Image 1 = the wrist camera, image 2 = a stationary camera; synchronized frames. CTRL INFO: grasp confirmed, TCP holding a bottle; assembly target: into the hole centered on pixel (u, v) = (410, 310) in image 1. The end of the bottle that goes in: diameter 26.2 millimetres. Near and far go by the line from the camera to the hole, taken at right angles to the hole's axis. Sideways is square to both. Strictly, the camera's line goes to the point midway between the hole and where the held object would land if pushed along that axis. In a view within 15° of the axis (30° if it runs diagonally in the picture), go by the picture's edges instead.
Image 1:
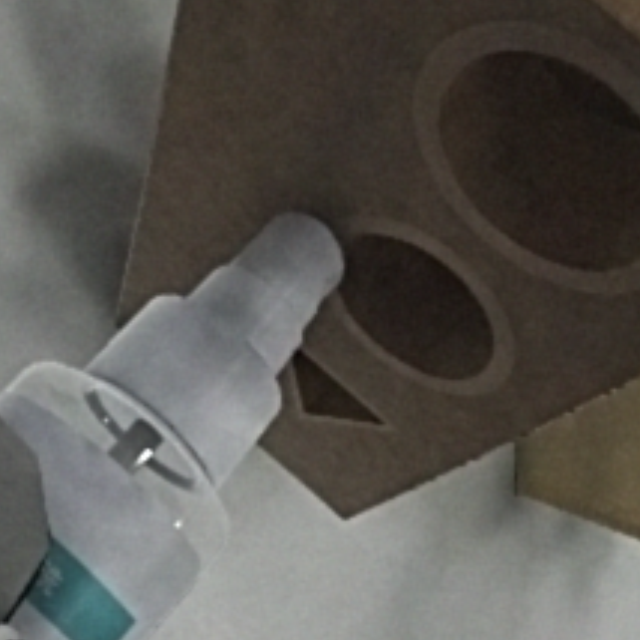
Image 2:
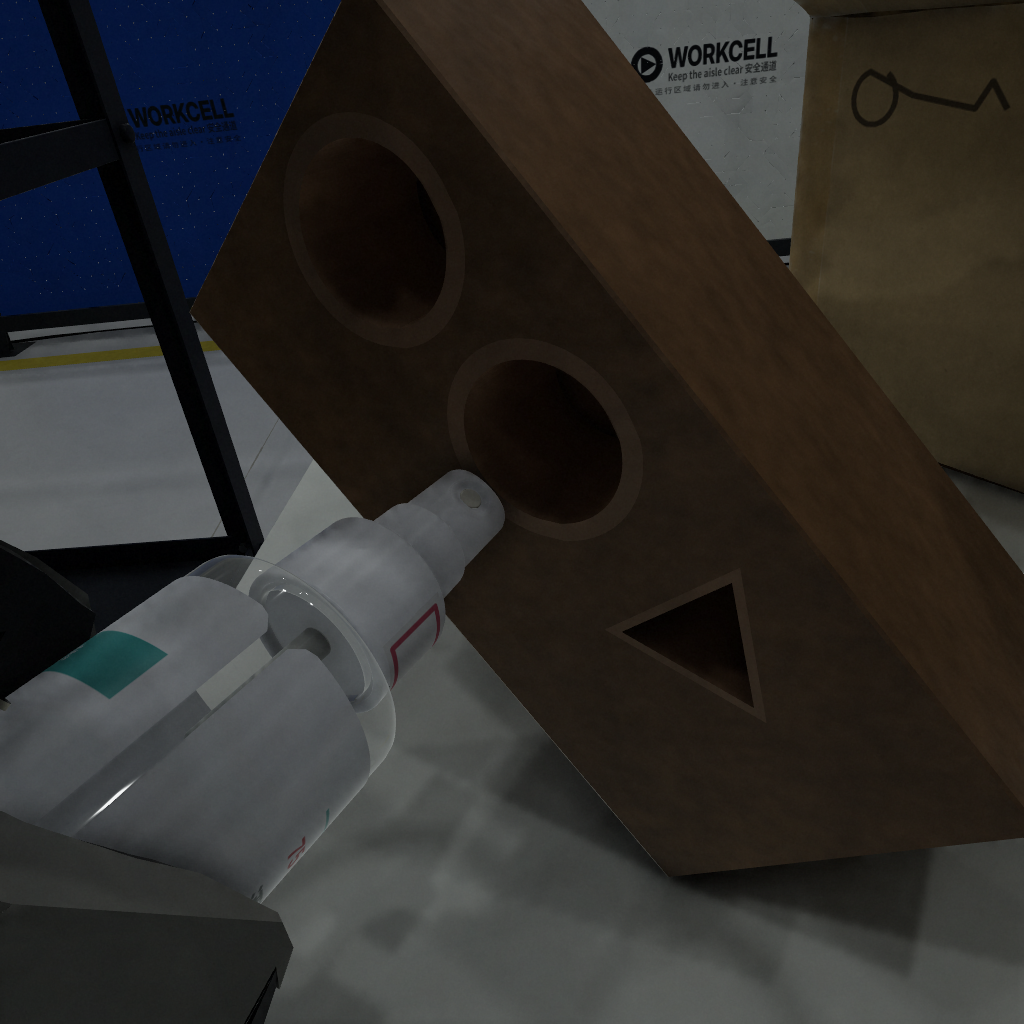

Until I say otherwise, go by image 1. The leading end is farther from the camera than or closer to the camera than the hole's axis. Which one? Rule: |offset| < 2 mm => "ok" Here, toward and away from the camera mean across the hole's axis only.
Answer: ok
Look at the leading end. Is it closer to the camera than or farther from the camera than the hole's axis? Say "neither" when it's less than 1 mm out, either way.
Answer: neither
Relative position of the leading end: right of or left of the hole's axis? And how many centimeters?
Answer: Left, 1.9 cm
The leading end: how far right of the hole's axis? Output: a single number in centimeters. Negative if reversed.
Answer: -1.9
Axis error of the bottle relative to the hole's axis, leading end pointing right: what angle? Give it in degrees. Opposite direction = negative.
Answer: 1
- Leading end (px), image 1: x=311, y=244
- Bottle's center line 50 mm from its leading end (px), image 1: x=120, y=462
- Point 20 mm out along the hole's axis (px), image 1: x=349, y=394
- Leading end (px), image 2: x=474, y=501
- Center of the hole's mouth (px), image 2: x=539, y=445
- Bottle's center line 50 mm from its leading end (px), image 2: x=286, y=669
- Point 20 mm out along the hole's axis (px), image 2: x=476, y=501
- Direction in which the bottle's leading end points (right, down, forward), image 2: [0.52, -0.50, 0.69]
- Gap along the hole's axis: 0.2 cm
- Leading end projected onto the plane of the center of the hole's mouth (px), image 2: x=480, y=495
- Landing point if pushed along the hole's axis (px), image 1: x=318, y=236
